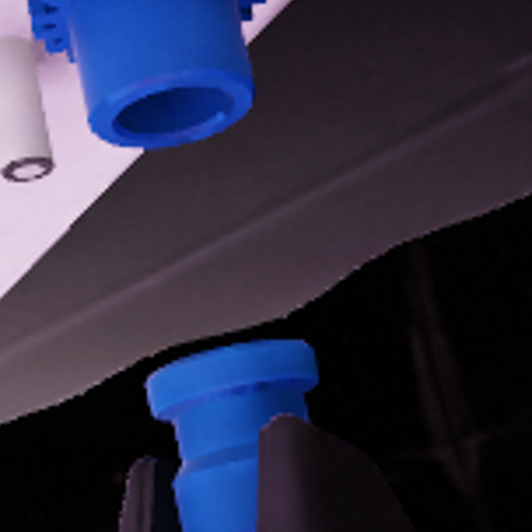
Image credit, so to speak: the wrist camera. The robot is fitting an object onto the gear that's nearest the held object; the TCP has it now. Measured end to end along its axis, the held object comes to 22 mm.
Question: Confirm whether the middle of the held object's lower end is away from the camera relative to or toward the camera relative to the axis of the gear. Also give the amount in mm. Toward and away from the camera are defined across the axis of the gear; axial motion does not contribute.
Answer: toward, 1.7 mm
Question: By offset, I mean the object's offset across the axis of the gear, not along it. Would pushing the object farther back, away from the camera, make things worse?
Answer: No
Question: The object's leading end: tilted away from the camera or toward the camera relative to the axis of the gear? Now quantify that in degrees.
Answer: toward, 1.0 degrees
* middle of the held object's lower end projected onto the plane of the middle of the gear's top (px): [174, 107]
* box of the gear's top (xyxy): [89, 74, 257, 151]
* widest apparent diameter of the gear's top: 172 px
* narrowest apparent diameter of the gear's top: 69 px
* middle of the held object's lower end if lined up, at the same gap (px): [226, 367]
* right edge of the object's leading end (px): [312, 344]
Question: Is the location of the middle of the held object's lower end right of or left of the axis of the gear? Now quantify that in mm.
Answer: right, 0.2 mm
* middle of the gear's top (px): [173, 115]
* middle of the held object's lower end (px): [228, 362]
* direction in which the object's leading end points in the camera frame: [-0.21, -0.97, 0.14]
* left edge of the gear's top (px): [89, 133]
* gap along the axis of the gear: 23.4 mm
